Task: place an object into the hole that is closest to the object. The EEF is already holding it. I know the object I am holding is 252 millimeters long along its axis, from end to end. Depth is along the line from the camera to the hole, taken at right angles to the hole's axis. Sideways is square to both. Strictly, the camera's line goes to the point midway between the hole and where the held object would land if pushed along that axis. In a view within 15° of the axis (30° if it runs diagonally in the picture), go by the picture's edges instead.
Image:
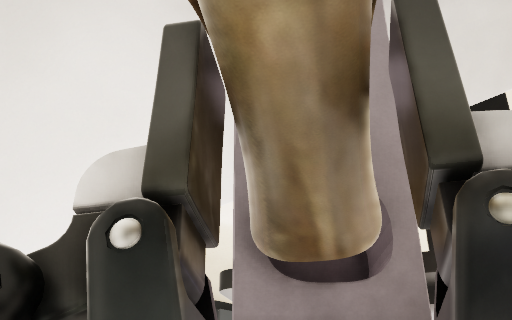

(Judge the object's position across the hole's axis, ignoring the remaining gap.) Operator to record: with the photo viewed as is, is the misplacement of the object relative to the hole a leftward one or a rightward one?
Leftward

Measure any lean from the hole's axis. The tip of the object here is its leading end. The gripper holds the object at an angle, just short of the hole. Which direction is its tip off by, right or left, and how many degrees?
Right, 12 degrees

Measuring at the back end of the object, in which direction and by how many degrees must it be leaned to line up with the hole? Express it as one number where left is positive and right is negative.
-12°

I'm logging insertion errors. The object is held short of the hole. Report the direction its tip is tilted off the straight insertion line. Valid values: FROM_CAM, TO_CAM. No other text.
TO_CAM

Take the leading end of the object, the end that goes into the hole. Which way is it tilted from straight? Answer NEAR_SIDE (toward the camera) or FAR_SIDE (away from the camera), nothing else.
NEAR_SIDE

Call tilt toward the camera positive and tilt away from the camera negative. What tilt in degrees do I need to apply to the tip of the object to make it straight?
-6°
